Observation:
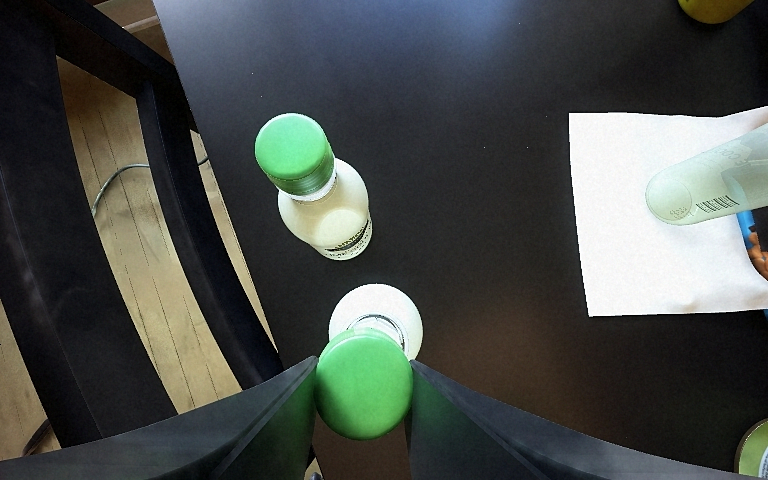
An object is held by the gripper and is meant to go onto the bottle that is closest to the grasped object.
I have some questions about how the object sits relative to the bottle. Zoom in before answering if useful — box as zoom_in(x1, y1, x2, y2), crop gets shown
zoom_in(300, 290, 460, 450)
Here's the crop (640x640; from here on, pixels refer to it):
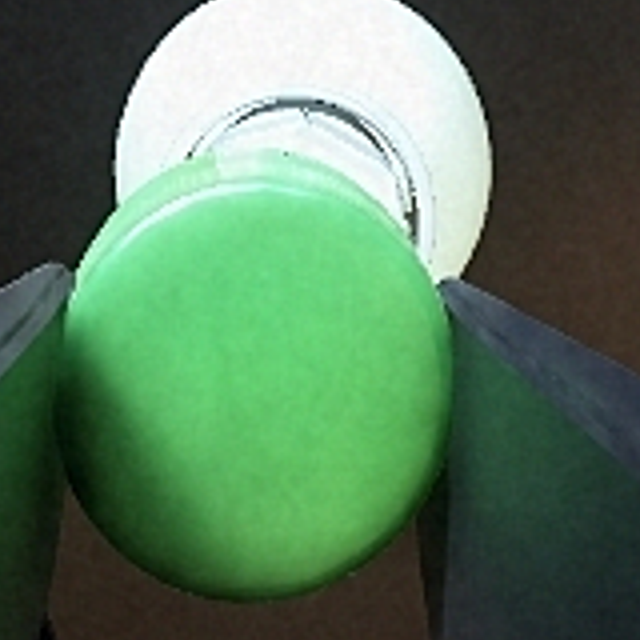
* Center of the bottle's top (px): [288, 250]
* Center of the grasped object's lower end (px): [249, 328]
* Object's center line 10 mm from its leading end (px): [254, 362]
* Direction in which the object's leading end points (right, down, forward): [-0.09, 0.15, 0.99]

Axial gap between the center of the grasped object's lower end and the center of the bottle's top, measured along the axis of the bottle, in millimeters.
Can't tell exactly when looking along the axis: about 2 to 15 mm. A side view would help.
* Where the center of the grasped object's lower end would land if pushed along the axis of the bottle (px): [256, 298]

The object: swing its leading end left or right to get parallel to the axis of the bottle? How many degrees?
5 degrees right

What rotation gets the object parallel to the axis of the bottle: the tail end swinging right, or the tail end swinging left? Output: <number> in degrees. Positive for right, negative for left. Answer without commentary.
-5

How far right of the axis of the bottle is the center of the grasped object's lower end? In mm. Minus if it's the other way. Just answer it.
-2.5

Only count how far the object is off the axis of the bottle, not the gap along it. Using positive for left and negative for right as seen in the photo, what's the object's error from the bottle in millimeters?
+2.5 mm

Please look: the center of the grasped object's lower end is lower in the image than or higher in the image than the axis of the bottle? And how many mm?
3.7 mm lower

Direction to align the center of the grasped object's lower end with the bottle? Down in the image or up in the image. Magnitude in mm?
3.7 mm up

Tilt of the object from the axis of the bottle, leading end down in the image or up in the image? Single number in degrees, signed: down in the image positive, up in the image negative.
0
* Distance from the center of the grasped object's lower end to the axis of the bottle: 4.4 mm
